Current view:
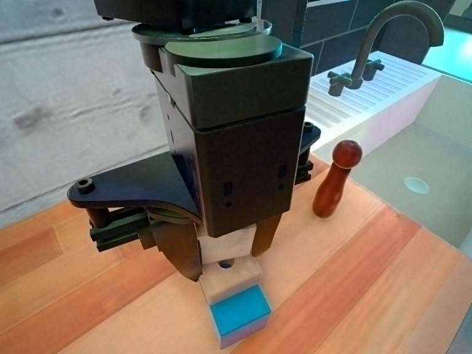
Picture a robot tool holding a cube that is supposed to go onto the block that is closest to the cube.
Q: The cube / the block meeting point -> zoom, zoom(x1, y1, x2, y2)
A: zoom(140, 140, 330, 330)
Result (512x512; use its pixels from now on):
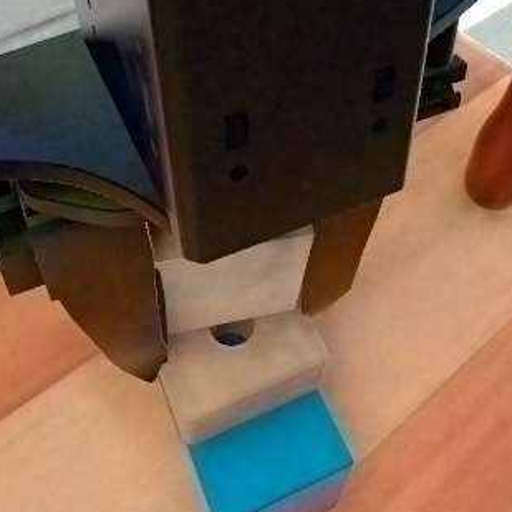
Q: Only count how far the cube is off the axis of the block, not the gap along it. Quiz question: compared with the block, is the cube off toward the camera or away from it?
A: Away from it
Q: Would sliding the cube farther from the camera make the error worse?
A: Yes
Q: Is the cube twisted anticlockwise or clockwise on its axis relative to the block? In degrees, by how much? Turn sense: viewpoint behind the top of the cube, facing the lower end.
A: 11 deg clockwise
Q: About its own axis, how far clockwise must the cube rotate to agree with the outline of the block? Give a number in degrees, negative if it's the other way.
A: -11
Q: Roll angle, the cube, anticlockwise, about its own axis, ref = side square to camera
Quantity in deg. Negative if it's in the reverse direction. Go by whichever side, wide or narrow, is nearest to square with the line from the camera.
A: +13
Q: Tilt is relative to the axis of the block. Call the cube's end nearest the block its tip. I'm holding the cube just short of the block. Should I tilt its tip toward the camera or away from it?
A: Toward the camera.
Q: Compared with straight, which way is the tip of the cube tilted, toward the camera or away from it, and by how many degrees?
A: Away from the camera, 4°
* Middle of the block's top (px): (230,320)
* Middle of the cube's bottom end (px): (206,257)
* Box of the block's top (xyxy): [133, 236, 333, 423]
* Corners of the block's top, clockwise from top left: (133,286), (267,236), (333,356), (183,423)
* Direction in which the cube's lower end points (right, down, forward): [-0.07, 0.65, 0.75]
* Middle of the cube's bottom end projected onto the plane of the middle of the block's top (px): (206,272)
